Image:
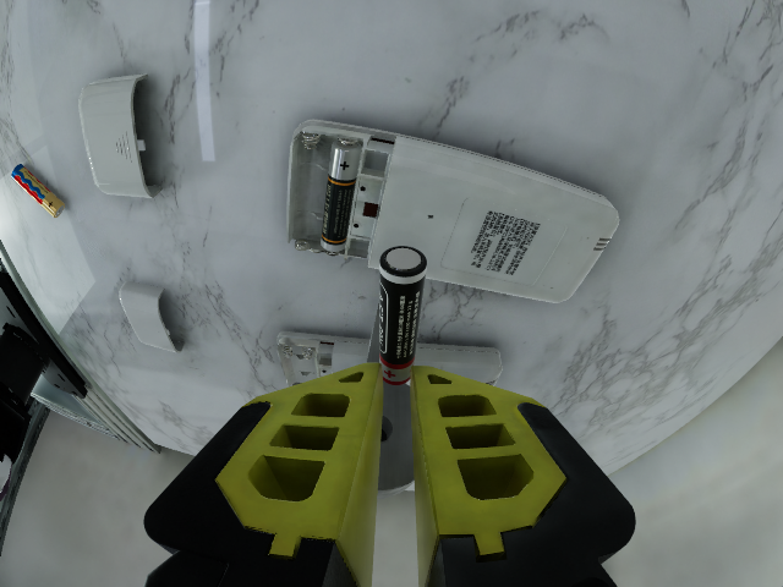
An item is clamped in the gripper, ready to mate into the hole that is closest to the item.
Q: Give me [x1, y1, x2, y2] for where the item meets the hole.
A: [300, 260, 510, 470]
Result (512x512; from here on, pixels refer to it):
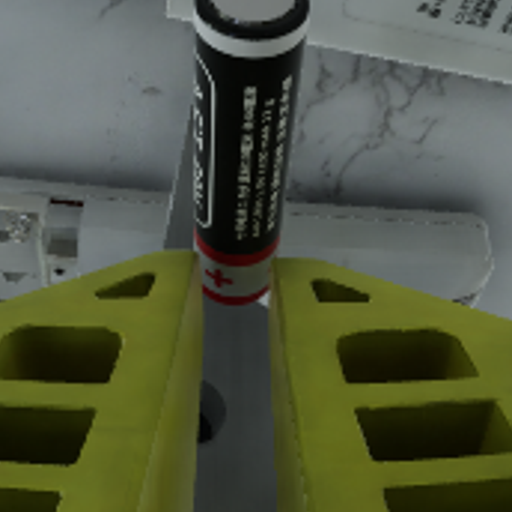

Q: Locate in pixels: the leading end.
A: (233, 277)

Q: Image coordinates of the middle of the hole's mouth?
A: (189, 409)

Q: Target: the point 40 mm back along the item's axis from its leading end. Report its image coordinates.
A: (250, 34)

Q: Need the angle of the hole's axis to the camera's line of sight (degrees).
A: 25°

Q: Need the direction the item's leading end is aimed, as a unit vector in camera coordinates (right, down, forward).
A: [-0.03, 0.72, 0.70]

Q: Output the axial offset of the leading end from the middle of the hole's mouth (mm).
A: 28.4 mm

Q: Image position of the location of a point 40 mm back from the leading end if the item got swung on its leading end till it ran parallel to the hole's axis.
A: (325, 44)

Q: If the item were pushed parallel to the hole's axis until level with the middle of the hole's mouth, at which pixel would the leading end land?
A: (194, 374)

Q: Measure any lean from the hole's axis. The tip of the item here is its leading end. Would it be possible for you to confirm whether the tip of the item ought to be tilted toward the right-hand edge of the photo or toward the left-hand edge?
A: It ought to be tilted toward the left-hand edge.

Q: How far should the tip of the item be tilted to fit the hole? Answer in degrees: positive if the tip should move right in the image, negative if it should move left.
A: -10°

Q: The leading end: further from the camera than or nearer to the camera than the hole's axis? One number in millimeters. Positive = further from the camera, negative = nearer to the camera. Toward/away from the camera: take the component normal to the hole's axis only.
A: 5.9
